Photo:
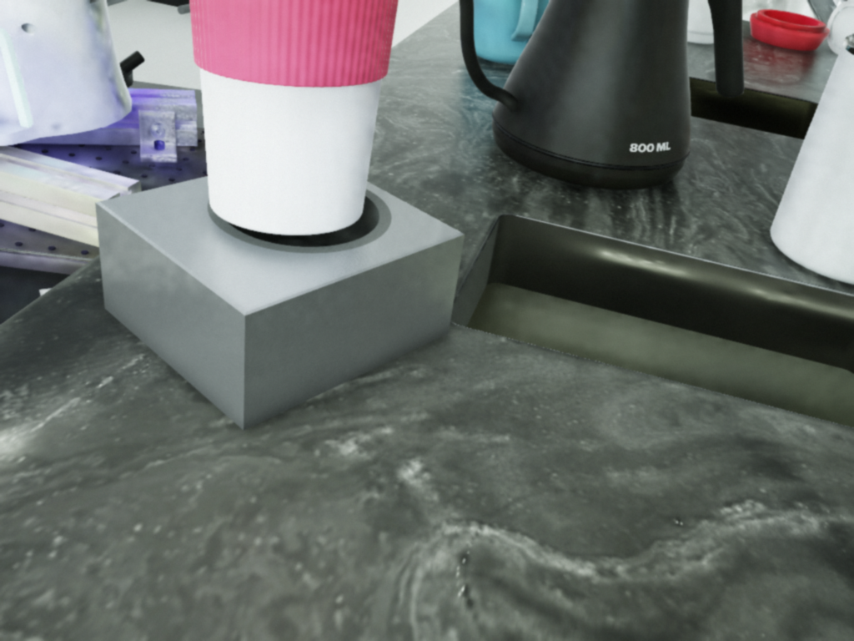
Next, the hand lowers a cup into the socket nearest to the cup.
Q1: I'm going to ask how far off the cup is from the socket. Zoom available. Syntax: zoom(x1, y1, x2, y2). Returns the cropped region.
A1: zoom(80, 0, 460, 380)
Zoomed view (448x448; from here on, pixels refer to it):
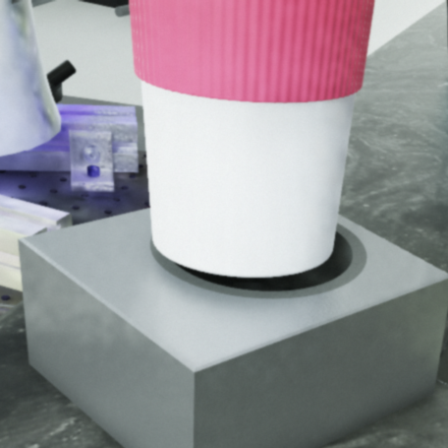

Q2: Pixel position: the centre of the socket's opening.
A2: (260, 246)

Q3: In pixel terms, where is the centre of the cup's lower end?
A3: (244, 244)

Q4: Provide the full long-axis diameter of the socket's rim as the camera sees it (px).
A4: 187 px

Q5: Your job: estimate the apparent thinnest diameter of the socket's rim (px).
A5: 82 px

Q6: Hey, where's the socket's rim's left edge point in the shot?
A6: (165, 240)

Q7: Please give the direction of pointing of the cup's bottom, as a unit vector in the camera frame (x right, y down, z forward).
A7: [-0.11, 0.88, 0.46]

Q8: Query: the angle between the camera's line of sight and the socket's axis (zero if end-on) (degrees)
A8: 64°

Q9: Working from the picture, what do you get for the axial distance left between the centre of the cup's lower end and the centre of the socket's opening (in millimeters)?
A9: 3.9 mm

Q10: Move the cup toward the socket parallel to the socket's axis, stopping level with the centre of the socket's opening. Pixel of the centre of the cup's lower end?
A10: (243, 253)

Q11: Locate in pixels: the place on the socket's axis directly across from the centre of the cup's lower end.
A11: (260, 237)

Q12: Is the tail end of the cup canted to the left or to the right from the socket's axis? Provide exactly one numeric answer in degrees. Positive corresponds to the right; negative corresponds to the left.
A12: 0

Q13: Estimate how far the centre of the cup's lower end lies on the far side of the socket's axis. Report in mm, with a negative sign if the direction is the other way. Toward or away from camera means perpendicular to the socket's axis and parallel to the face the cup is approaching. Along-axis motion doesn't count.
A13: -7.0

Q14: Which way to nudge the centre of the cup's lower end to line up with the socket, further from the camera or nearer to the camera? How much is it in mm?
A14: Further, 7.0 mm

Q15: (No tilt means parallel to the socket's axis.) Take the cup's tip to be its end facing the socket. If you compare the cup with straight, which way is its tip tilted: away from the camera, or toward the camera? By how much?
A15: Toward the camera, 5 degrees

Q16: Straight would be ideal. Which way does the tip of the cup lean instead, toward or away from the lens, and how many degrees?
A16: Toward the lens, 5°
